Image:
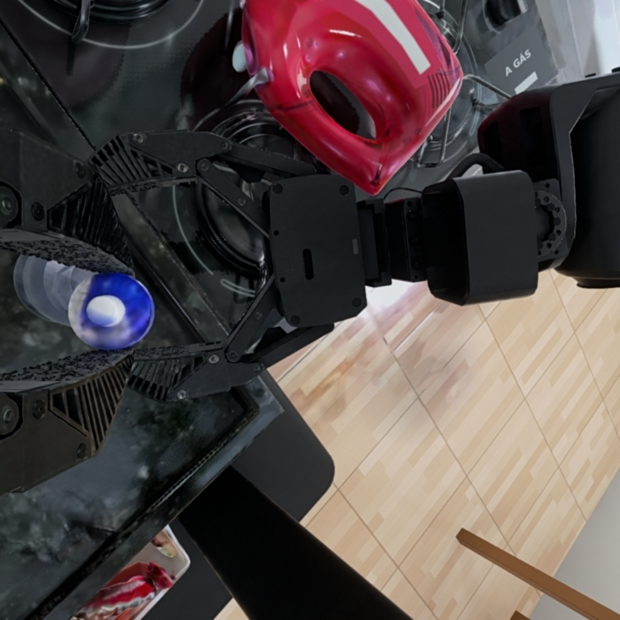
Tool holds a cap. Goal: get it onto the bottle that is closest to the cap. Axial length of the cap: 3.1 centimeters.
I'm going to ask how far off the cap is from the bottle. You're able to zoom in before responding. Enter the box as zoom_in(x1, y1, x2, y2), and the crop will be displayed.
zoom_in(20, 220, 170, 370)
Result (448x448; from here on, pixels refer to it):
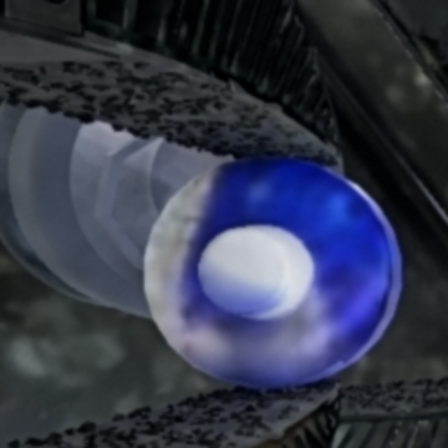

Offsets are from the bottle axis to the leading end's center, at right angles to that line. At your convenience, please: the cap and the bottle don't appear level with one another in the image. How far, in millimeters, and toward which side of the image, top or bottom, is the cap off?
Toward the bottom, 9 mm

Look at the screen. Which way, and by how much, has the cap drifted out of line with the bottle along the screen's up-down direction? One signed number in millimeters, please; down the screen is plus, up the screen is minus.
+9 mm

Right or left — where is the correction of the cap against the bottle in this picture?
Left

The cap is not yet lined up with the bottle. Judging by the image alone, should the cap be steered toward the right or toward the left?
Toward the left

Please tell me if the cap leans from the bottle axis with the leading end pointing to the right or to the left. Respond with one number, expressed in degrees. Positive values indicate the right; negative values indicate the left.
19

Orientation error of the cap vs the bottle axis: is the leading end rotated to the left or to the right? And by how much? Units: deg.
19 degrees right

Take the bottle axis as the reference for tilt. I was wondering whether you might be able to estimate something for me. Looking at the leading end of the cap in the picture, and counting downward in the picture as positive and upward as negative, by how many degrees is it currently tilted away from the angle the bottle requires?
+5°
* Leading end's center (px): (287, 273)
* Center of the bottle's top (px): (189, 200)
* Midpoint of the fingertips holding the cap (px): (296, 272)
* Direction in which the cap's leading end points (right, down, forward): [-0.21, 0.01, 0.98]

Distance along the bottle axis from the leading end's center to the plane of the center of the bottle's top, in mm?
Unclear from nearly end-on: about 19 to 45 mm. A look from the side would help.
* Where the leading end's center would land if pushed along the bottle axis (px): (247, 259)
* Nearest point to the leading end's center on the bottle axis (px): (223, 205)
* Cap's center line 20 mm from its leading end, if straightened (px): (318, 283)
